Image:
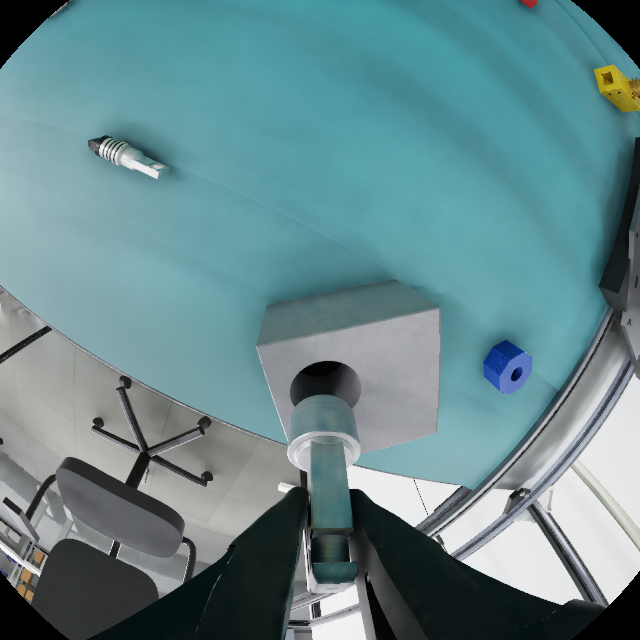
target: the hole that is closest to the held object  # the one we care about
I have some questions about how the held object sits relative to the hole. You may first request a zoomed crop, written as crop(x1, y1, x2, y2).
crop(170, 310, 500, 640)
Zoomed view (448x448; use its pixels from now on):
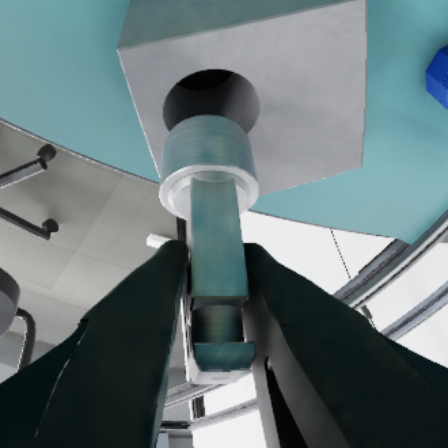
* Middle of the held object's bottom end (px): (206, 143)
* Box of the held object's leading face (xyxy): [165, 112, 247, 170]
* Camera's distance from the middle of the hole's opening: 10.5 cm
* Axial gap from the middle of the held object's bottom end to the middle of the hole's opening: 13.0 mm
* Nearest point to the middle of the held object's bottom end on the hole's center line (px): (218, 141)
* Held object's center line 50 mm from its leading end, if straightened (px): (240, 336)
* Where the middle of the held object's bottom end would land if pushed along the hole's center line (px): (201, 114)

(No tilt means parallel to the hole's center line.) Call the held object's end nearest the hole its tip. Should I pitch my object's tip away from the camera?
Yes.

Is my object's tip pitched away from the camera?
No.

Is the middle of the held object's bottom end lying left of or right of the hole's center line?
Left

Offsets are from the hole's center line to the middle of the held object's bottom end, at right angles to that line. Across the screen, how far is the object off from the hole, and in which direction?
2.9 mm to the left
